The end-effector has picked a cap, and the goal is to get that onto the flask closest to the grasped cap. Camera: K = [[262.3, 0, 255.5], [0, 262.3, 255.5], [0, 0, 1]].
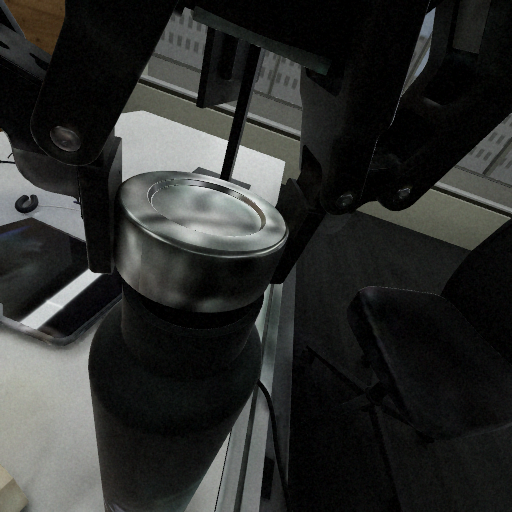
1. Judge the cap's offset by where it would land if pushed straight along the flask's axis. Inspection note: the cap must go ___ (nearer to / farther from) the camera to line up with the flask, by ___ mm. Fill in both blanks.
Nearer to, 9.3 mm

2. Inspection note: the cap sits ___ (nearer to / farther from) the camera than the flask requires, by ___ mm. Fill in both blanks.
Farther from, 9.3 mm

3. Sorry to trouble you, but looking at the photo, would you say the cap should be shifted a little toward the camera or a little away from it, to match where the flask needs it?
toward

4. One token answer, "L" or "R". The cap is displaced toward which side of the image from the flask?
L

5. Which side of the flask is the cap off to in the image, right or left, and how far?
Left, 1.9 mm

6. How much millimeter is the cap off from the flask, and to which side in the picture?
1.9 mm to the left

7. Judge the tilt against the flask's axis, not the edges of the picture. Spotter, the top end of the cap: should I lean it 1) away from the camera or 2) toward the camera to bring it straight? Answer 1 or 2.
2

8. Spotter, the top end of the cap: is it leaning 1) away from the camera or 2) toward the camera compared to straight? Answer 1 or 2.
1

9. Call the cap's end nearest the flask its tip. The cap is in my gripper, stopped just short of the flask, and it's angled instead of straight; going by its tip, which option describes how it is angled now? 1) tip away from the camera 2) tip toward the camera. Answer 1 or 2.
2
